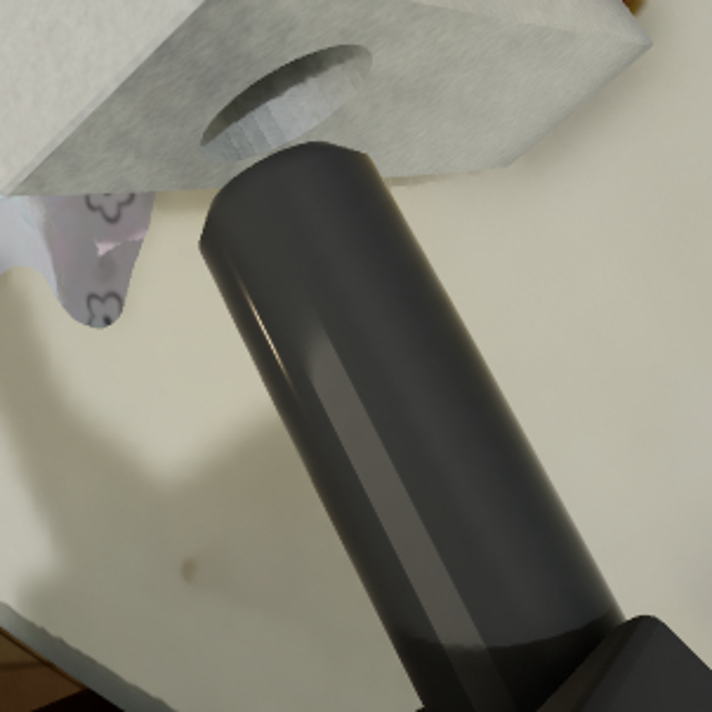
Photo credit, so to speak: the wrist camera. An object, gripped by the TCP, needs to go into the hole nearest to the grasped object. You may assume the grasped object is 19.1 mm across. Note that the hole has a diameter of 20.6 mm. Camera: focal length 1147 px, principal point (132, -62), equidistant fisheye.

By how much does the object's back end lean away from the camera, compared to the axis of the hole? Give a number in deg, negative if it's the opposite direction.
-2.6

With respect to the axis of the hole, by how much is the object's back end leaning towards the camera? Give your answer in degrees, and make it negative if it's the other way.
2.6

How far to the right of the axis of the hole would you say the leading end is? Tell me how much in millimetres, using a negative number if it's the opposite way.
-5.1

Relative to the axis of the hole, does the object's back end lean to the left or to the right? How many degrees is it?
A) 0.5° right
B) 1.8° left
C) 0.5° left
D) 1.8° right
B

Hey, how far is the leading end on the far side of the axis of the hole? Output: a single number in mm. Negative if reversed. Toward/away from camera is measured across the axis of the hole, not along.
-3.6

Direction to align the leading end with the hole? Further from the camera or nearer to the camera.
further

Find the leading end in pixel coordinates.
(273, 181)

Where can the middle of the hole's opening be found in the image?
(287, 105)

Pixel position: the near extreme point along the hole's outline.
(270, 72)

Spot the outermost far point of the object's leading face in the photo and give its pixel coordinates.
(288, 204)

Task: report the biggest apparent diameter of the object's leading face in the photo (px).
166 px

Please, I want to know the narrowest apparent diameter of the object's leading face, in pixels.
57 px

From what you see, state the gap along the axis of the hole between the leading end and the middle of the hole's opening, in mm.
7.6 mm

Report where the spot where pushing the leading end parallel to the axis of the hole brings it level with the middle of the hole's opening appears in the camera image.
(238, 120)
